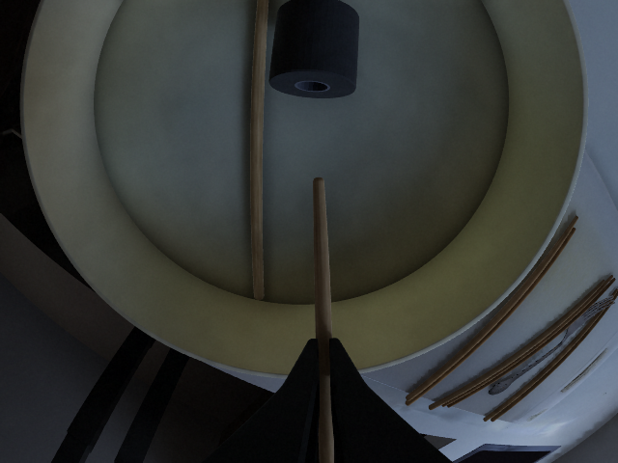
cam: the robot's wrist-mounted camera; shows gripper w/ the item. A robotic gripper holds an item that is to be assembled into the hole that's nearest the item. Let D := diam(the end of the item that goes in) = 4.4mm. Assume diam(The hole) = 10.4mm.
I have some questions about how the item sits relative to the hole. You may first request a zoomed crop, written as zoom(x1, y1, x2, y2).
zoom(190, 40, 410, 260)
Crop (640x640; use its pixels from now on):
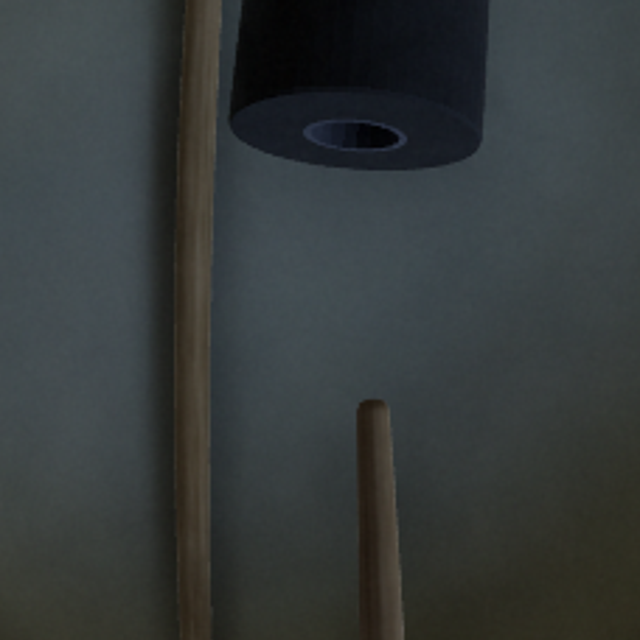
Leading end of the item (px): [372, 398]
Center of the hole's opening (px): [354, 136]
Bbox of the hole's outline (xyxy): [310, 121, 399, 149]
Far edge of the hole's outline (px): [354, 149]
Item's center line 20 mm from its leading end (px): [379, 575]
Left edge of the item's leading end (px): [355, 399]
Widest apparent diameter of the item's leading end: 33 px
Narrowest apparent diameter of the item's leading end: 2 px
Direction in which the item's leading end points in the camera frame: [-0.04, -0.99, -0.12]
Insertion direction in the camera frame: [0.08, -0.98, -0.17]
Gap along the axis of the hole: 31.3 mm
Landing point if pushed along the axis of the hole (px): [393, 132]

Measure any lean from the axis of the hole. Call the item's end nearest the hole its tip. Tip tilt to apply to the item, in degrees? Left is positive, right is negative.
-7°

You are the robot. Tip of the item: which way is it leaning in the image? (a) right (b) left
b

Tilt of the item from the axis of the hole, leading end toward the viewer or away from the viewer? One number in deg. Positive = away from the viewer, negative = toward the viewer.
3

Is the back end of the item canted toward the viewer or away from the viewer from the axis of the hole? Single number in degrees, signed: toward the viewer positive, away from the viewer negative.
3

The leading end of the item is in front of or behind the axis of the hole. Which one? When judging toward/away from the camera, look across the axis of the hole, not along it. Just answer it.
In front
